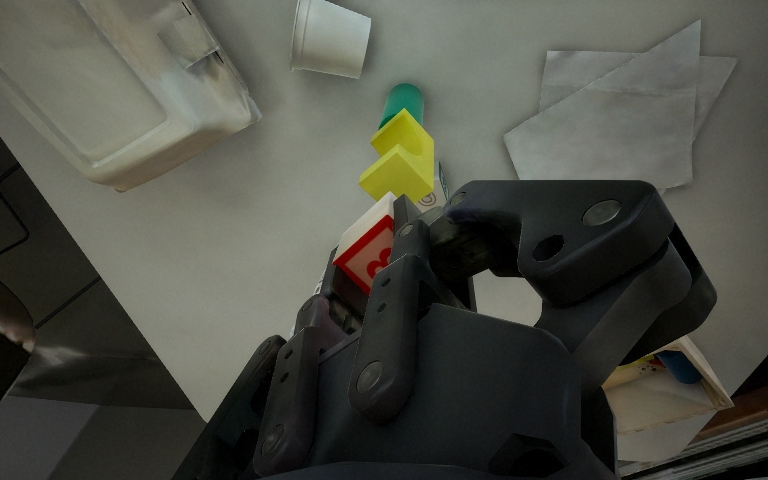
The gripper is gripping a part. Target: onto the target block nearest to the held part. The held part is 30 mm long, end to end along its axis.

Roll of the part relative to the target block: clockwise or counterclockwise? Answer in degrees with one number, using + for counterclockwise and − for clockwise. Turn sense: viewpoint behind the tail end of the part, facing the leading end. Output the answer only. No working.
1
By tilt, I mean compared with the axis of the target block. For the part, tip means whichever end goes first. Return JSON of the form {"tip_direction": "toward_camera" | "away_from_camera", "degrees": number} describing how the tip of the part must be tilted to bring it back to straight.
{"tip_direction": "toward_camera", "degrees": 16}
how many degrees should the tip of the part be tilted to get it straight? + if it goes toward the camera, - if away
+16°
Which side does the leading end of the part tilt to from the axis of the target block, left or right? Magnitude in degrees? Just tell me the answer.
Left, 1°
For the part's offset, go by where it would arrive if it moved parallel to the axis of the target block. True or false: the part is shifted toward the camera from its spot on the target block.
False
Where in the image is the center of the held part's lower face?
(388, 235)
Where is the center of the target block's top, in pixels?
(395, 187)
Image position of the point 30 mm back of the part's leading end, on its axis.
(386, 265)
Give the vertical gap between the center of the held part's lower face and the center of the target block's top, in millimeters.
38.9 mm
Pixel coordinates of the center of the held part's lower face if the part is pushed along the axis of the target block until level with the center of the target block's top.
(395, 190)
